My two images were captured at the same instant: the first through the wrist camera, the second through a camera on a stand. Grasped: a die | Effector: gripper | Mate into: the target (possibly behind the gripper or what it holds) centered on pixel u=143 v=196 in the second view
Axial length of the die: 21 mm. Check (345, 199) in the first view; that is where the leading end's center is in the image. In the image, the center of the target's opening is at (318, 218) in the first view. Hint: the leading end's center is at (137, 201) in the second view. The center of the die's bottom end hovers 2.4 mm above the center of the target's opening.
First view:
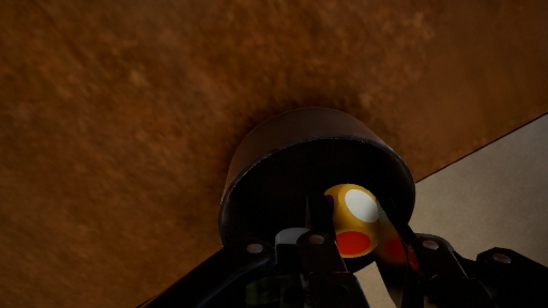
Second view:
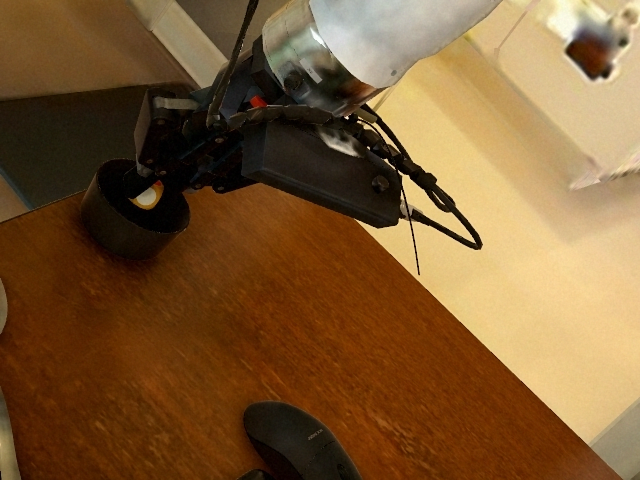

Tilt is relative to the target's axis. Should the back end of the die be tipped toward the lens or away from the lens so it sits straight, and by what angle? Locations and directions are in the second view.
Toward the lens, 14°

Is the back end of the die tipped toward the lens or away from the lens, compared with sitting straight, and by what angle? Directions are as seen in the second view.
Away from the lens, 14°

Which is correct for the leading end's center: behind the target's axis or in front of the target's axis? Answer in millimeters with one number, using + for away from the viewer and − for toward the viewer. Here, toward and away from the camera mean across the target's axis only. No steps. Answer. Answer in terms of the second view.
-15

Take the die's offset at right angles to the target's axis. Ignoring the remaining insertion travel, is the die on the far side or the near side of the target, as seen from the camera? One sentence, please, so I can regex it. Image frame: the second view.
It is on the near side.
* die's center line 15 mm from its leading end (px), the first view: (349, 229)
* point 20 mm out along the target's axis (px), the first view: (327, 251)
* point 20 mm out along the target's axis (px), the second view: (156, 178)
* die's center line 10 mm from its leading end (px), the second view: (144, 191)
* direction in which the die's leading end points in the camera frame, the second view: [-0.56, 0.78, 0.27]
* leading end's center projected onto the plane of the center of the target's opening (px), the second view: (136, 204)
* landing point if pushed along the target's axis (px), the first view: (344, 196)

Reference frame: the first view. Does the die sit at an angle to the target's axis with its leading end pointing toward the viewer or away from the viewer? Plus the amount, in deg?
9° toward

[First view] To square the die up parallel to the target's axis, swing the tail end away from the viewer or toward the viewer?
toward
